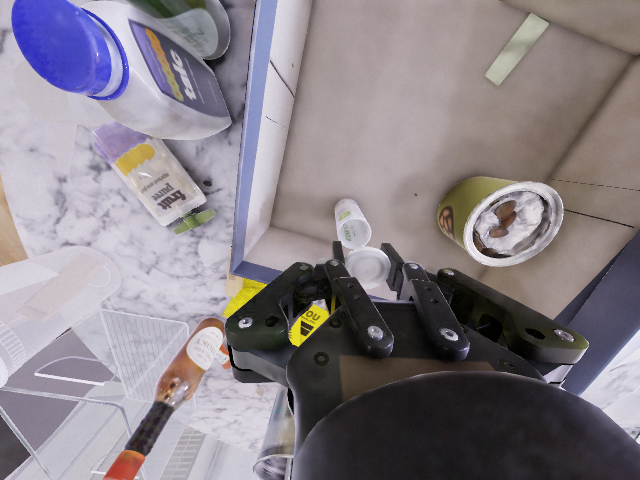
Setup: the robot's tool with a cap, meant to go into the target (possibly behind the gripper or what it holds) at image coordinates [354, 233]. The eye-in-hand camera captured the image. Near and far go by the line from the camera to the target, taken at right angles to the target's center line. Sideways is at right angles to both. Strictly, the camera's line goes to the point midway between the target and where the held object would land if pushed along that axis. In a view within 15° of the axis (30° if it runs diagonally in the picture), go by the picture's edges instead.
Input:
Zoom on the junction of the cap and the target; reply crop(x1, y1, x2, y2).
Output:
crop(300, 200, 400, 300)
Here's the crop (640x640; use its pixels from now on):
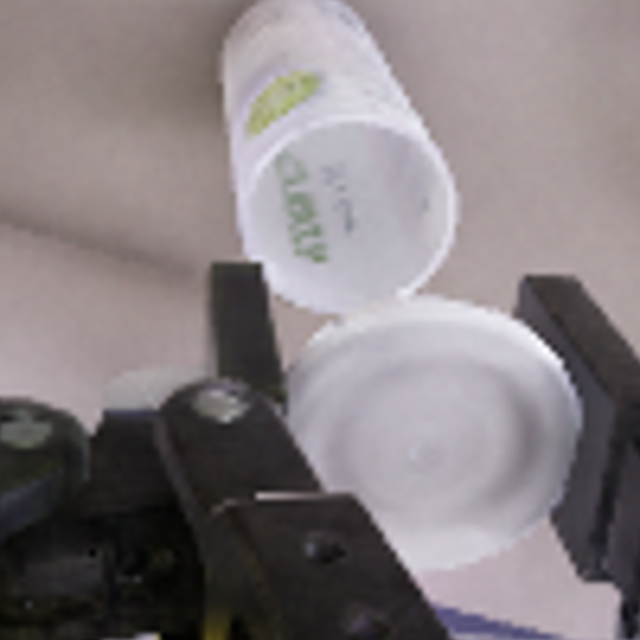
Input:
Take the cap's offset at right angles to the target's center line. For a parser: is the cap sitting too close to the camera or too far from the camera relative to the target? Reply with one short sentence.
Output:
It is too far from the camera.
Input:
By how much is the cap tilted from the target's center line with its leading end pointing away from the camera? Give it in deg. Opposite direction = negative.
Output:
-4
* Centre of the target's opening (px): [347, 217]
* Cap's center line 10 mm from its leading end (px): [420, 448]
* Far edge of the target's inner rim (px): [376, 303]
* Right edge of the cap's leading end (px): [521, 363]
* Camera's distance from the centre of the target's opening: 18.5 cm
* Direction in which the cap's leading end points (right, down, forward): [0.02, -0.46, 0.89]
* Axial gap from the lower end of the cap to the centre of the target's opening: 34.5 mm
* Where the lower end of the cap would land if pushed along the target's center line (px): [365, 277]
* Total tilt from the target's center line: 4°
